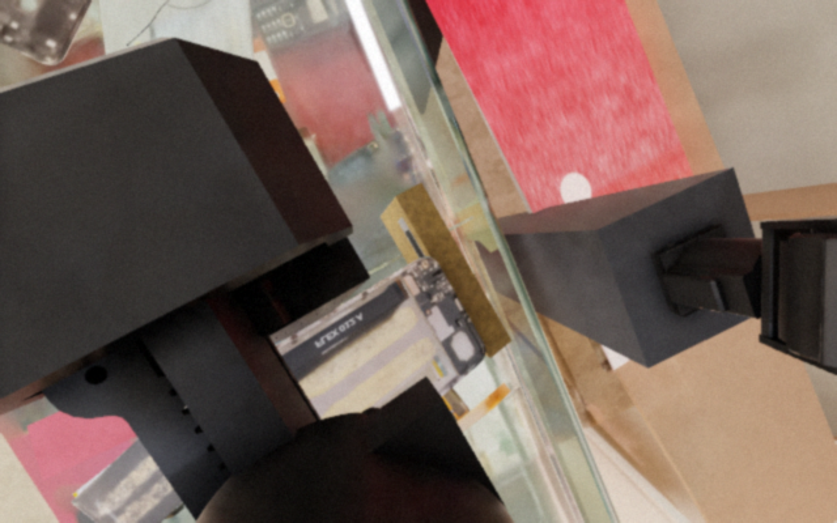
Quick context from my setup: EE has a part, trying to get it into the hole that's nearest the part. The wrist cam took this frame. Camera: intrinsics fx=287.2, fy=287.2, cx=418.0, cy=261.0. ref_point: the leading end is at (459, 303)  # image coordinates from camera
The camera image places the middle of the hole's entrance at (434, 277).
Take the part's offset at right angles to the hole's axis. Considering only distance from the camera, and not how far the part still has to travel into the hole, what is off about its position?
It is too close to the camera
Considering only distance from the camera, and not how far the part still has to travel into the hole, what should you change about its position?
Move it farther from the camera
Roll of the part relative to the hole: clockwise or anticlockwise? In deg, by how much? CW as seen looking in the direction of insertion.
0°
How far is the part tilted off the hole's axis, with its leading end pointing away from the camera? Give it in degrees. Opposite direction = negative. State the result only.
5
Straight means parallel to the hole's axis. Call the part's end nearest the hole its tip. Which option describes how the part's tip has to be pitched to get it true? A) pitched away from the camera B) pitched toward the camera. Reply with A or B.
B
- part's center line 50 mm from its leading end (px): (386, 357)
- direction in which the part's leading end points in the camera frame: [0.79, -0.49, 0.37]
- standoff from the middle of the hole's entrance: 5.1 mm
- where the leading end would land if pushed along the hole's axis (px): (466, 298)
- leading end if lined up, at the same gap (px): (427, 281)
